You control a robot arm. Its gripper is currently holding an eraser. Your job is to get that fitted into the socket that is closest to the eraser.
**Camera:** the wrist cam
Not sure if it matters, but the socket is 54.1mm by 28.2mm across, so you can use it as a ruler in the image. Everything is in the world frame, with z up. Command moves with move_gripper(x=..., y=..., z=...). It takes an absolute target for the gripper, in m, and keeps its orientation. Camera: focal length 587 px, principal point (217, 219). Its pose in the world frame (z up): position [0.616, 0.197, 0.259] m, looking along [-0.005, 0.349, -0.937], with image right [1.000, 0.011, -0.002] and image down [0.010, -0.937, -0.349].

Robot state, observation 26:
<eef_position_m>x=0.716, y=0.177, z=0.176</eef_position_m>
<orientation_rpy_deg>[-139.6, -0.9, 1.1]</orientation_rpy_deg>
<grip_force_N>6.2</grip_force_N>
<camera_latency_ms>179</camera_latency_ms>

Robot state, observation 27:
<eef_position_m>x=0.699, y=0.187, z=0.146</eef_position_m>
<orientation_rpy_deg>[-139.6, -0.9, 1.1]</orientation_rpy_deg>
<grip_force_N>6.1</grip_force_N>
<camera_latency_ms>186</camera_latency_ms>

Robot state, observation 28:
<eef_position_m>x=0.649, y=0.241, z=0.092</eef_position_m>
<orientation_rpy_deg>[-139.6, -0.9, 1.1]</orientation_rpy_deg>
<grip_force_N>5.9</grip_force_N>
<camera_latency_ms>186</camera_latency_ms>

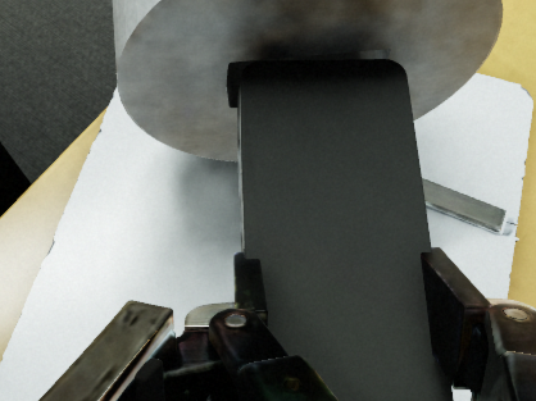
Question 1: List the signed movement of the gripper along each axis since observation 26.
x=-0.067, y=0.064, z=-0.084

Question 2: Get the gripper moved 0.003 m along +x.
move_gripper(x=0.652, y=0.241, z=0.092)

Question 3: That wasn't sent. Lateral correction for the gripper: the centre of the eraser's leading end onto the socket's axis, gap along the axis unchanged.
move_gripper(x=0.647, y=0.241, z=0.086)

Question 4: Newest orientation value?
[-139.6, -0.9, 1.1]
